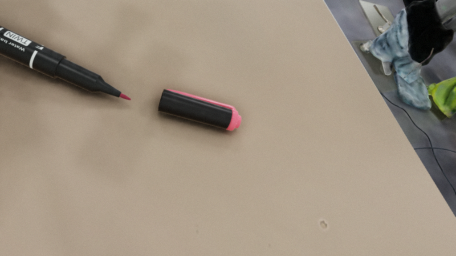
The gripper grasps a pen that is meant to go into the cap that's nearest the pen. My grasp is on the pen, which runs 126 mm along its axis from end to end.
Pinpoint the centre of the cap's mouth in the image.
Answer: (160, 99)
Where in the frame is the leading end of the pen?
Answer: (130, 99)
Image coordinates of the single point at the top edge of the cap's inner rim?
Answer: (163, 90)
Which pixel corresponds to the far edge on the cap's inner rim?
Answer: (160, 99)
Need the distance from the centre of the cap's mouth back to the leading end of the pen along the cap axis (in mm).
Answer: 13
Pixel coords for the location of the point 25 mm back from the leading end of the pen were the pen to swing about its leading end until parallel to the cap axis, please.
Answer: (71, 83)
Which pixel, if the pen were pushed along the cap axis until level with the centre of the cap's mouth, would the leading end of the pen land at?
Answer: (158, 107)
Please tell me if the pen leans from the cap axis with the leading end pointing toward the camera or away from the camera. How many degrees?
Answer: Unclear from this view: probably between 26.0 degrees toward and 4.0 degrees away. A closer look or another angle would help.
